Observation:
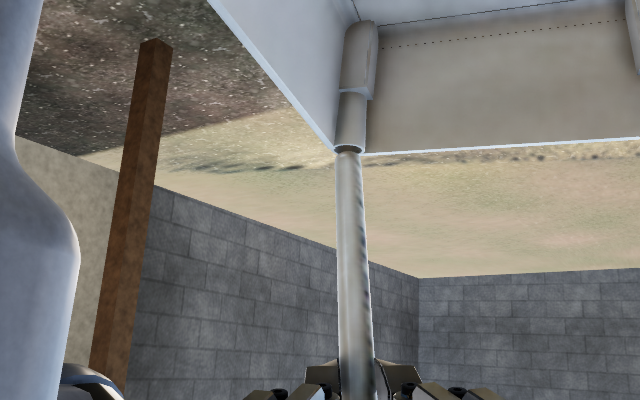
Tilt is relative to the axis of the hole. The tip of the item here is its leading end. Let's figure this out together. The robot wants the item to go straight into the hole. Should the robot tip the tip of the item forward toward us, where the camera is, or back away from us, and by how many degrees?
Forward toward us, 27 degrees.
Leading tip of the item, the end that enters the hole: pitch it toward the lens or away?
Toward the lens
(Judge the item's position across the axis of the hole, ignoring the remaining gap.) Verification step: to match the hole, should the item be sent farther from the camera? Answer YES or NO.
NO
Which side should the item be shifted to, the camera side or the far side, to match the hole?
The camera side, 6.7 mm.
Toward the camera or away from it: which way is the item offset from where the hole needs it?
Away
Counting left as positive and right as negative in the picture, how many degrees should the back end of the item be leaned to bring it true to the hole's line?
4°
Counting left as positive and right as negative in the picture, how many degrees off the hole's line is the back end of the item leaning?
-4°
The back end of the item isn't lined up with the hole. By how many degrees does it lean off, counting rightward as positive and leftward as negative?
+4°
